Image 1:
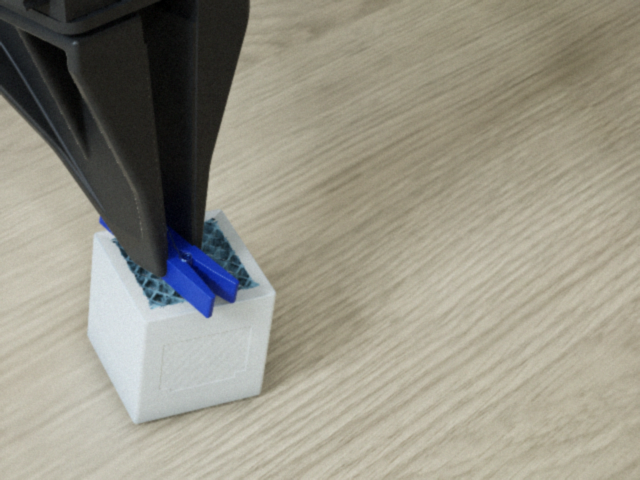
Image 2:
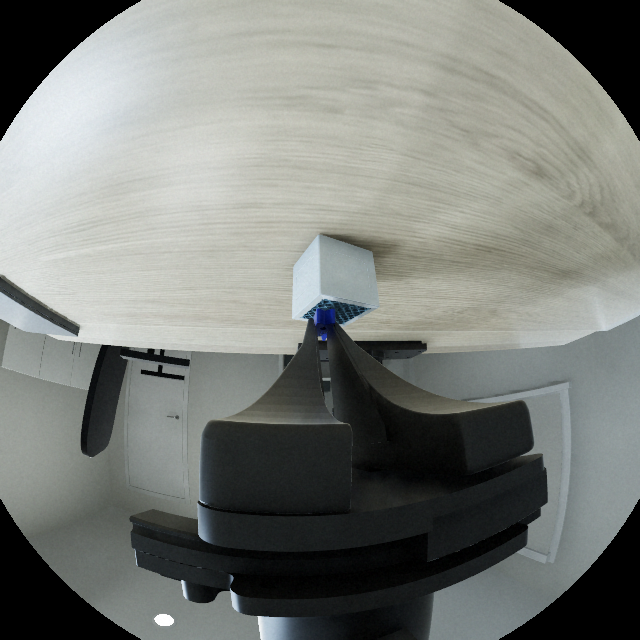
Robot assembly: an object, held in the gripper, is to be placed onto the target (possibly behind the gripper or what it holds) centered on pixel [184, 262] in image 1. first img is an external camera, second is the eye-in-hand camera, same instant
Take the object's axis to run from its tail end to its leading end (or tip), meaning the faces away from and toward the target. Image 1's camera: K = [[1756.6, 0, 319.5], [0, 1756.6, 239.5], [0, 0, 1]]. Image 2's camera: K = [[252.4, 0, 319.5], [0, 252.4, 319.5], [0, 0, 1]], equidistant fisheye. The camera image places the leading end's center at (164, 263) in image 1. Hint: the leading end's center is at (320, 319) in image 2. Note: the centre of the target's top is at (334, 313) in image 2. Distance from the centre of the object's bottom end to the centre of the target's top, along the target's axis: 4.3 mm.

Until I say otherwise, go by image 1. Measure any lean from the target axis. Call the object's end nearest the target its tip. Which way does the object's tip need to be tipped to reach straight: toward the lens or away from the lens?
Toward the lens, by 4°.
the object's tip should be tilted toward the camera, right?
yes
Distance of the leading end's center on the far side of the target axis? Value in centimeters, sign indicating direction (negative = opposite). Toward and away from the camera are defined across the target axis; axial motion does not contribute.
-0.63
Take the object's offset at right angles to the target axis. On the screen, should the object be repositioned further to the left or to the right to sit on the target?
It should be repositioned further to the right.
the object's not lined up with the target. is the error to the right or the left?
to the left
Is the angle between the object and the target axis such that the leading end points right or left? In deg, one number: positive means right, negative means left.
-3
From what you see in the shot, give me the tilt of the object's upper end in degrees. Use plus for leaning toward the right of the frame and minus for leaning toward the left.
3°
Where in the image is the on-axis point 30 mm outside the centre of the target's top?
(193, 175)
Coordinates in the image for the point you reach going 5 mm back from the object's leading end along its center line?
(166, 250)
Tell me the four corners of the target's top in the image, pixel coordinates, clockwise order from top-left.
(91, 231), (221, 207), (278, 294), (143, 323)
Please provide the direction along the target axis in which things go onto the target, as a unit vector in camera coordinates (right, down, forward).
[-0.13, 0.77, 0.62]
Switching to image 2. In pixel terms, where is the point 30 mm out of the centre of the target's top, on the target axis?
(336, 363)
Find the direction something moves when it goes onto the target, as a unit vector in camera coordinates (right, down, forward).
[-0.02, -0.94, 0.35]
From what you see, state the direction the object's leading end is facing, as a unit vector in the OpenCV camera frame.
[0.00, -0.96, 0.27]
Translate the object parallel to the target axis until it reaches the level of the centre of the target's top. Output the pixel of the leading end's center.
(320, 313)
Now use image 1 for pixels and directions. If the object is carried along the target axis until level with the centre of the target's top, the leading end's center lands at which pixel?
(163, 275)
